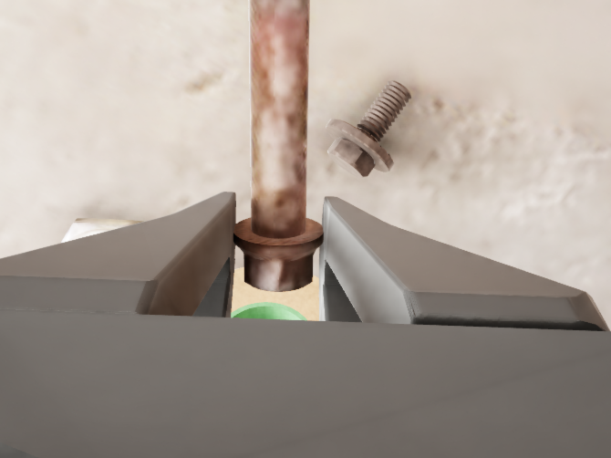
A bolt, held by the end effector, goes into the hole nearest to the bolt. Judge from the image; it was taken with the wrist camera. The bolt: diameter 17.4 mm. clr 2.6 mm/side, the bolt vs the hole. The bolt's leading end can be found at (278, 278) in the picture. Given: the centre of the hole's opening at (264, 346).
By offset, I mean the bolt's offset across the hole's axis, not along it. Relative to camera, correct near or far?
Far
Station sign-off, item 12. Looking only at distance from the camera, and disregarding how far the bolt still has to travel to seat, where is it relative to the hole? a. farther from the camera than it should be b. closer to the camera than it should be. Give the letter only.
b
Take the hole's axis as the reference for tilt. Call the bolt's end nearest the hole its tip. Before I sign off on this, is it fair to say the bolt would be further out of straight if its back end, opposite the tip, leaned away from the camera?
Yes
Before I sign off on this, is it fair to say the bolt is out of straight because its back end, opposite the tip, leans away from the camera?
Yes
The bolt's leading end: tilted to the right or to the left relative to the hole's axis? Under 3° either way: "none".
none
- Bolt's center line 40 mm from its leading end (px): (279, 65)
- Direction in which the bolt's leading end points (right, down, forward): [-0.02, 0.92, 0.38]
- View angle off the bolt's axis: 66°
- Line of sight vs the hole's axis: 30°
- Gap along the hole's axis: 35.8 mm
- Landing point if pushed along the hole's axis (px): (279, 367)
